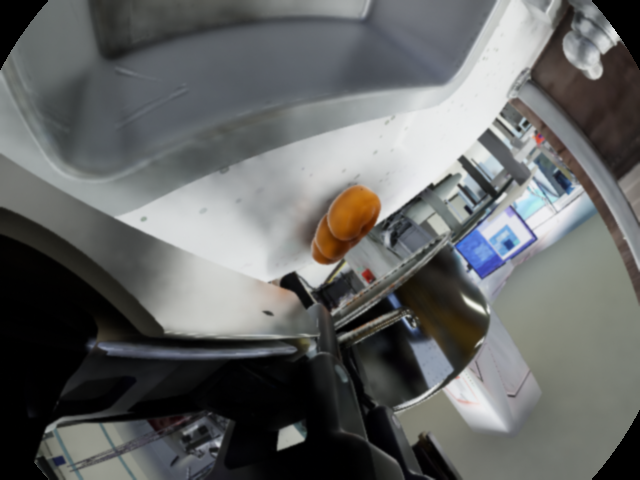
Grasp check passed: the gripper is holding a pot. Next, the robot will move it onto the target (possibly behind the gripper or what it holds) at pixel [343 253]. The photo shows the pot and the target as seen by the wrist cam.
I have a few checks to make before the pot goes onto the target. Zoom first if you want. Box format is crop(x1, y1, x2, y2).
crop(260, 160, 500, 400)
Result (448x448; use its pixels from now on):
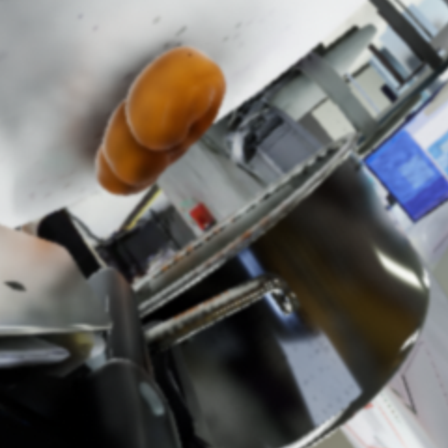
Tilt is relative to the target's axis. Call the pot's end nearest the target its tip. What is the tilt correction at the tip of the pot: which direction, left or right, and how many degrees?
Left, 2°
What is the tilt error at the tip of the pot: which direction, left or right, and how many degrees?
Right, 2°
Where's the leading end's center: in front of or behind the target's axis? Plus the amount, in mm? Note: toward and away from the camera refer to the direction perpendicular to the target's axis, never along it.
Can't tell exactly from this view: probably between 1.0 mm behind and 16.0 mm behind. A closer look or another angle would help.
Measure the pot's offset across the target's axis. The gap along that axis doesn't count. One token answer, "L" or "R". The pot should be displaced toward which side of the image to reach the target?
R
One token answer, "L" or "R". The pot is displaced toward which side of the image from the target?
L
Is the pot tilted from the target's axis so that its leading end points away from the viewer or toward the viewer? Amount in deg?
4° toward
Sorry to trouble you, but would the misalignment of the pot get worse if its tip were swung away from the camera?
No
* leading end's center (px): (202, 243)
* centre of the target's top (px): (155, 174)
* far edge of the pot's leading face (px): (198, 236)
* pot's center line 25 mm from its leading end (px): (242, 299)
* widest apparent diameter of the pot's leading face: 378 px
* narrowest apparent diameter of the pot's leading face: 26 px
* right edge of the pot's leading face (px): (342, 134)
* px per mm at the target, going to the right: 2.9
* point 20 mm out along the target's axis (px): (191, 220)
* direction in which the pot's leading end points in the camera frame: [-0.57, -0.80, 0.22]
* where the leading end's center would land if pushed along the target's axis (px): (154, 181)
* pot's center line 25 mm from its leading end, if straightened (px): (244, 298)
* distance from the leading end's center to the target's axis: 10.3 mm
